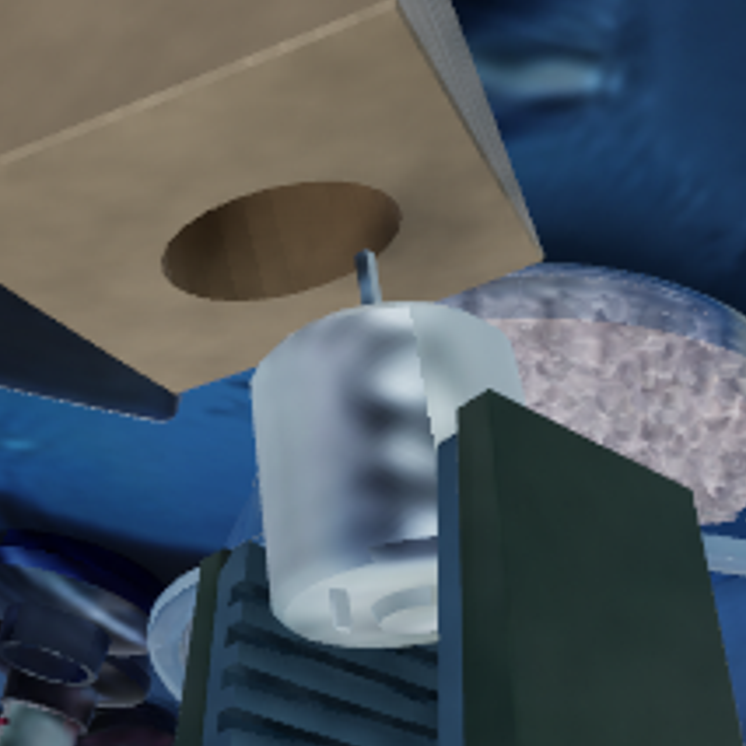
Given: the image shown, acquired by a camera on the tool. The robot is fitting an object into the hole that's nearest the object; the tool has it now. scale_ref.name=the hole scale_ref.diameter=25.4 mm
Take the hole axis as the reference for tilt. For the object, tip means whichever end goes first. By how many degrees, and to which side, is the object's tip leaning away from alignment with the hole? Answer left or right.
6 degrees, right

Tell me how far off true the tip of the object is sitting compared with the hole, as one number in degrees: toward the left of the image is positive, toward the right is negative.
-6°

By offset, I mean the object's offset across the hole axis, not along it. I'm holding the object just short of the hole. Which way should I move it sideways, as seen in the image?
Left.

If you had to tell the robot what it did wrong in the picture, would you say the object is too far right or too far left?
I'd say it's too far right.

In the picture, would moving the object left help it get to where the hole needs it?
Yes

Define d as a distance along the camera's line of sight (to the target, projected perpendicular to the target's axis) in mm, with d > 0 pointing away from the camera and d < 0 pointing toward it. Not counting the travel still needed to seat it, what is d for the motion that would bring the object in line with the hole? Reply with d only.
7.0

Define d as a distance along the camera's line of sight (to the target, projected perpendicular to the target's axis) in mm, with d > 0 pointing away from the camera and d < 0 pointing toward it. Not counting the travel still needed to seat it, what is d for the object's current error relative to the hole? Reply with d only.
-7.0

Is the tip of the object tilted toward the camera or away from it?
away

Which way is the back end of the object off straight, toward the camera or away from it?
Toward the camera, by 10°.

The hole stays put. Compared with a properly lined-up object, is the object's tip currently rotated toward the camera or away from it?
The tip is rotated 10° away from the camera.
